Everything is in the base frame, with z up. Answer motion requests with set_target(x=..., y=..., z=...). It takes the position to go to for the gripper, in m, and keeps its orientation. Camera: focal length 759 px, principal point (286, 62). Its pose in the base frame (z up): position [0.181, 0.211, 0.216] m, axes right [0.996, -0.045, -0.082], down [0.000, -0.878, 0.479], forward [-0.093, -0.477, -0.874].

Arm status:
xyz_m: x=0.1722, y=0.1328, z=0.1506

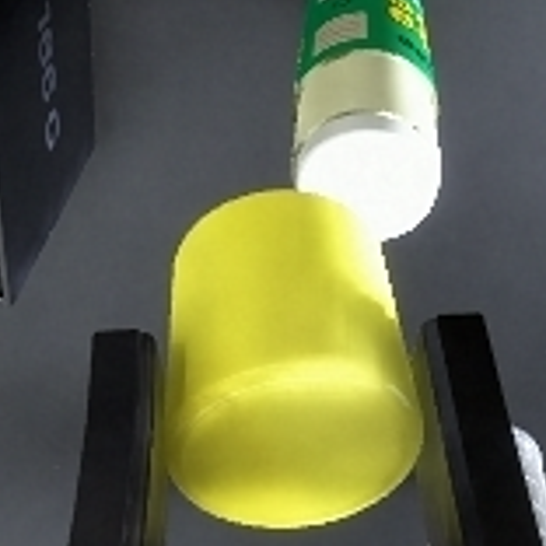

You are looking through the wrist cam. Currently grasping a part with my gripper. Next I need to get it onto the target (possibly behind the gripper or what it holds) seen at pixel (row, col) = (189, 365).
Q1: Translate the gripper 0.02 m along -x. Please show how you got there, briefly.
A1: Now at x=0.1722, y=0.1328, z=0.1506
Move by x=-0.0200, y=0.0000, z=0.0000
x: 0.1722 - 0.0200 = 0.1522
y: 0.1328 + 0.0000 = 0.1328
z: 0.1506 + 0.0000 = 0.1506
Answer: set_target(x=0.1522, y=0.1328, z=0.1506)
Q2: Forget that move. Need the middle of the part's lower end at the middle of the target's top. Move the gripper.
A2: set_target(x=0.1852, y=0.1297, z=0.1268)
